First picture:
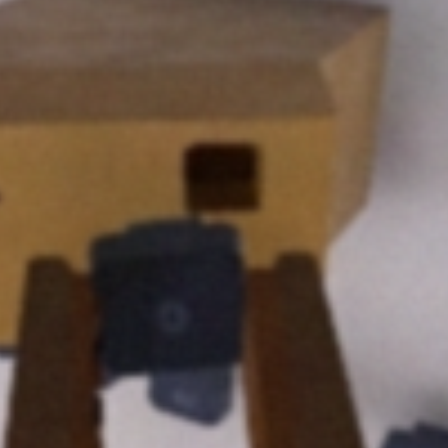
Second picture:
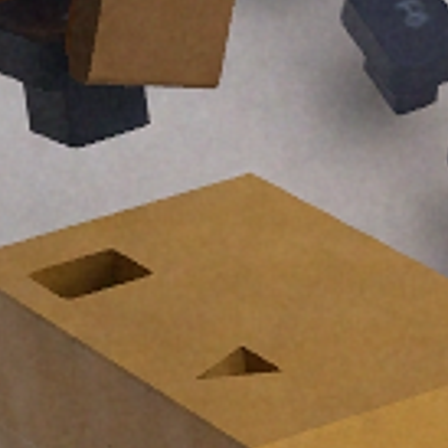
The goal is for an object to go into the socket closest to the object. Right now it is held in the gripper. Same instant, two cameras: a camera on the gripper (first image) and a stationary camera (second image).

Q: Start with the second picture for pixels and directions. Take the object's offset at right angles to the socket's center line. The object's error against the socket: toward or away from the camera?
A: Toward
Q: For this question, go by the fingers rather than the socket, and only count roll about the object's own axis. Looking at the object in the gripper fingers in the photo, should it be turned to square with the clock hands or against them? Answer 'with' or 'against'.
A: with
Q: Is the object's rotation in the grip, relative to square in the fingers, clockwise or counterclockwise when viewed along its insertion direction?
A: Counterclockwise
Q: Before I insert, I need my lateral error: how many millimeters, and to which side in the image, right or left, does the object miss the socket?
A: 2.1 mm, right
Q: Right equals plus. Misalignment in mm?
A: 2.1 mm
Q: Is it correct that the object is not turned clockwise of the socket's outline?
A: Yes
